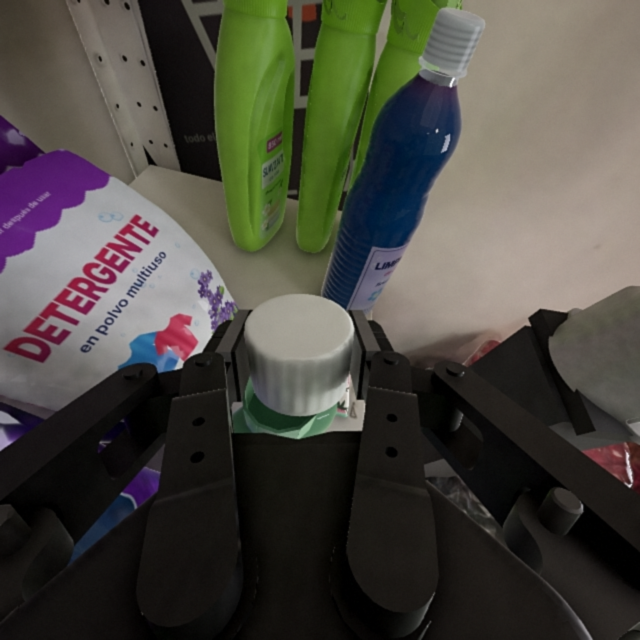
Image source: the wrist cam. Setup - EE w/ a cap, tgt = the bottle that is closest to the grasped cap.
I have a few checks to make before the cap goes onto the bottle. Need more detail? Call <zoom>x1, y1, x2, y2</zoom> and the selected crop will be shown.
<zoom>180, 270, 390, 480</zoom>
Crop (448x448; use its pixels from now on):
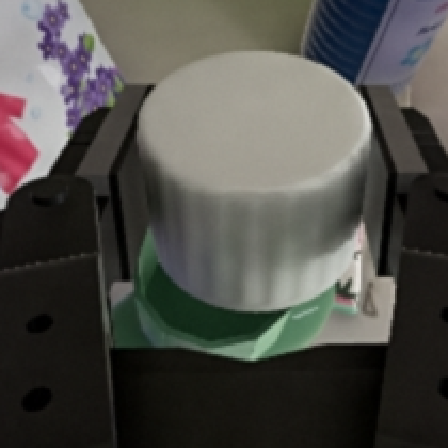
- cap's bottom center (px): (257, 227)
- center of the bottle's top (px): (218, 257)
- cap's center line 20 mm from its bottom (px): (257, 160)
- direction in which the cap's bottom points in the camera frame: [-0.04, 0.77, 0.64]
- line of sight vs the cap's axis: 39.2°
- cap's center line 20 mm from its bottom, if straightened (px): (267, 185)
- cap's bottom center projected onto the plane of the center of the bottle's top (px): (254, 237)
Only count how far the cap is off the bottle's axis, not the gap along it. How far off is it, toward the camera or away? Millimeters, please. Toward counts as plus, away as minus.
-5.8 mm
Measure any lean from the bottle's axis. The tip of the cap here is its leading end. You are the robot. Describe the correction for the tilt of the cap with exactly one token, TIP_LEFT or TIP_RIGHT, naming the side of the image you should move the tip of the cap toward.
TIP_LEFT
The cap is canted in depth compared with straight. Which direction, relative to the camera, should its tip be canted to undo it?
Away from the camera
